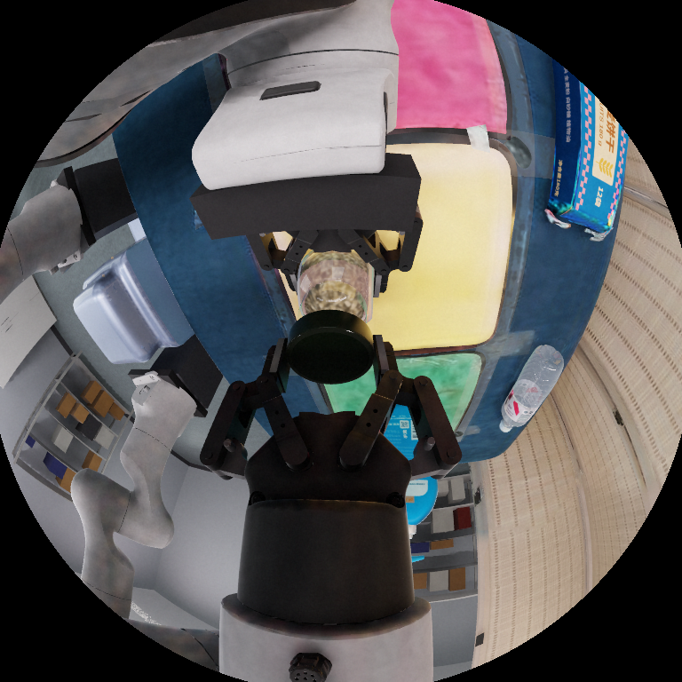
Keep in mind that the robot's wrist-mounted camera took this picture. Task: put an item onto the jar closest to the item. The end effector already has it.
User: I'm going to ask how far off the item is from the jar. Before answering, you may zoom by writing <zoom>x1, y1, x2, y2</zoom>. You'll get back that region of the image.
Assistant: <zoom>270, 290, 390, 410</zoom>
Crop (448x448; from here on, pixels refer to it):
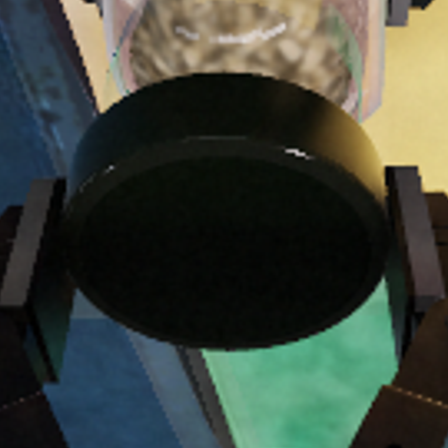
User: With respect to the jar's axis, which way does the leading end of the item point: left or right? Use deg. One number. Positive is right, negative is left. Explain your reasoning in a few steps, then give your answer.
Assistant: Leading end at (226, 192)
10 mm back along its center line: (225, 229)
If it were straight, that would be at (220, 226)
The difference has a component of 5.4 px right
At about 5.06 px/mm, that's 5.4 / 5.06 = 1.1 mm
Its back end leans asin(1.1 / 10) = 6° that way, so its leading end points left
=> -6
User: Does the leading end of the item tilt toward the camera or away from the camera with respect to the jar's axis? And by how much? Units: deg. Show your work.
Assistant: Leading end at (226, 192)
10 mm back along its center line: (225, 229)
If it were straight, that would be at (220, 226)
The difference has a component of 2.3 px away from the camera
At about 3.6 px/mm, that's 2.3 / 3.6 = 0.6 mm
Its back end leans asin(0.6 / 10) = 3° that way, so its leading end points toward the camera
=> 3 degrees toward
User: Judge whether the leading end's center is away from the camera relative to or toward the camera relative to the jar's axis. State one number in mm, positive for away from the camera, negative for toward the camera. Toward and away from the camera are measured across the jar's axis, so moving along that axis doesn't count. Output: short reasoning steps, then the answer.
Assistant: Leading end at (226, 192), jar at (235, 86)
Gap along the axis ≈ 38.3 mm
Pushed straight on, it lands at (246, 86)
Its miss has a component of 1.9 px toward the camera
Scale that way ≈ 3.41 px/mm
Offset = 1.9 / 3.41 = 0.6 mm
=> -0.6
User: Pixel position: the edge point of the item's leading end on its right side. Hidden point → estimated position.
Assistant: (379, 209)
